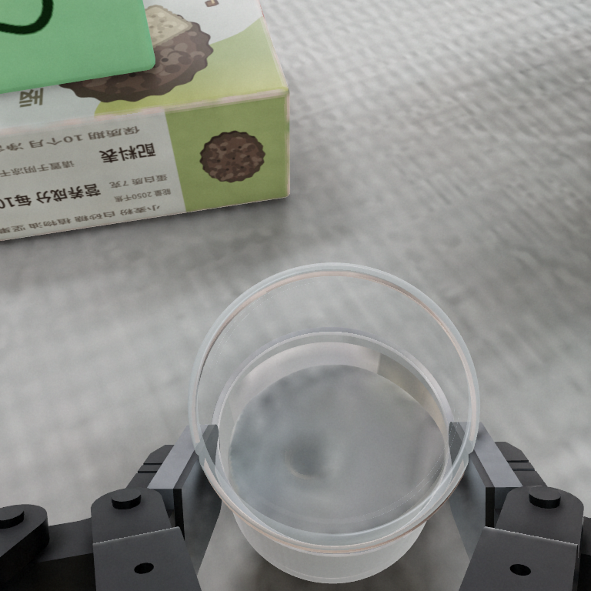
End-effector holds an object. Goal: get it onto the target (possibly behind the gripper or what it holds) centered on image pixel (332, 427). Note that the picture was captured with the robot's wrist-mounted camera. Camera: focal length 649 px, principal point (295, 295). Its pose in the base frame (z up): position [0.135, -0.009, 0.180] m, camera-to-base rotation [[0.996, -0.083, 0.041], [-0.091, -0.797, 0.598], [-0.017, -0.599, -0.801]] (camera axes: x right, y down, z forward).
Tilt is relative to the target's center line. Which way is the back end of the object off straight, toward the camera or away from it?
Toward the camera, by 13°.
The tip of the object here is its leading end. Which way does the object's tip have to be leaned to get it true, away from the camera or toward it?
Toward
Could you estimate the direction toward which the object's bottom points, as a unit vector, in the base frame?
[0.08, 0.22, -0.97]
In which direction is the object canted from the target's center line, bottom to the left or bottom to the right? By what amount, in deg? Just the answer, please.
2 deg right
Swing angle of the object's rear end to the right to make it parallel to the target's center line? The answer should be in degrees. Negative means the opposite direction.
2
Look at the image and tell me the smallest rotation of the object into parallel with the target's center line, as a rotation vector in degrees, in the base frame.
[-12, 4, 0]
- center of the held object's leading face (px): (331, 400)
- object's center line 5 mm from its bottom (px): (331, 394)
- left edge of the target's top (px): (209, 417)
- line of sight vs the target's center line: 25 deg
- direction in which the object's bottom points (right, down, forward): [0.07, 0.40, 0.91]
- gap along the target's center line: 14 mm
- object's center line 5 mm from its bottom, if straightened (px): (332, 389)
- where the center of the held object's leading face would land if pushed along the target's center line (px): (330, 428)
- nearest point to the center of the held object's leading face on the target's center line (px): (334, 399)
